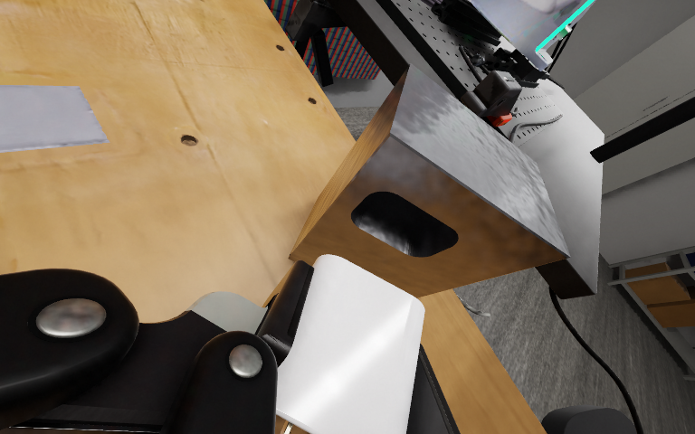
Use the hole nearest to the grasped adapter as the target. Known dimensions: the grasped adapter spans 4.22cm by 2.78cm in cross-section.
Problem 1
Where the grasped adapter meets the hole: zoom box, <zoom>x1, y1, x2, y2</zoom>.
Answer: <zoom>190, 34, 590, 434</zoom>
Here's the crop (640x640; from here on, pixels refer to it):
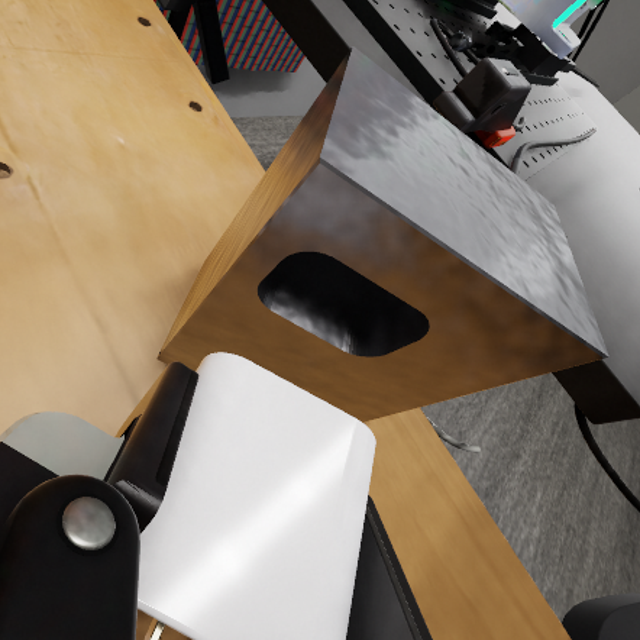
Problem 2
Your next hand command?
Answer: Tilt the grasped adapter's rear end 5.7 degrees right and 6.6 degrees to the far side, pivoting on its leading end. Roll it 11.3 degrees clockwise, as seen from its rear end. Shift the grasped adapter 9.9 mm right and 4.2 mm to the near side. Then slide it straight in.
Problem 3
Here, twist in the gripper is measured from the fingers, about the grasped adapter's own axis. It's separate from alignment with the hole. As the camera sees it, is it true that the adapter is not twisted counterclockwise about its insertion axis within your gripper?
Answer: No
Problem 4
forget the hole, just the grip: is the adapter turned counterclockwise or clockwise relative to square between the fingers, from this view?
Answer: counterclockwise
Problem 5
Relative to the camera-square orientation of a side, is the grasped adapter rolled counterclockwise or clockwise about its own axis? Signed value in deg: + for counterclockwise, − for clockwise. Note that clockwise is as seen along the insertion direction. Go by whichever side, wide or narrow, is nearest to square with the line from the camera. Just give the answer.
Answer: -12.1
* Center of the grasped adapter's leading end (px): (278, 411)
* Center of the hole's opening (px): (339, 311)
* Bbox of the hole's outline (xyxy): [257, 251, 429, 356]
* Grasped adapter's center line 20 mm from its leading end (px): (246, 499)
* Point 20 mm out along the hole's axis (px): (329, 377)
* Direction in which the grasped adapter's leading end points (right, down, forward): [0.36, -0.65, 0.66]
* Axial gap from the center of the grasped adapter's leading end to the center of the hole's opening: 29.3 mm
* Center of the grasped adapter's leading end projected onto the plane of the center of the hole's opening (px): (301, 312)
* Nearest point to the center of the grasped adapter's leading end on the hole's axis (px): (323, 415)
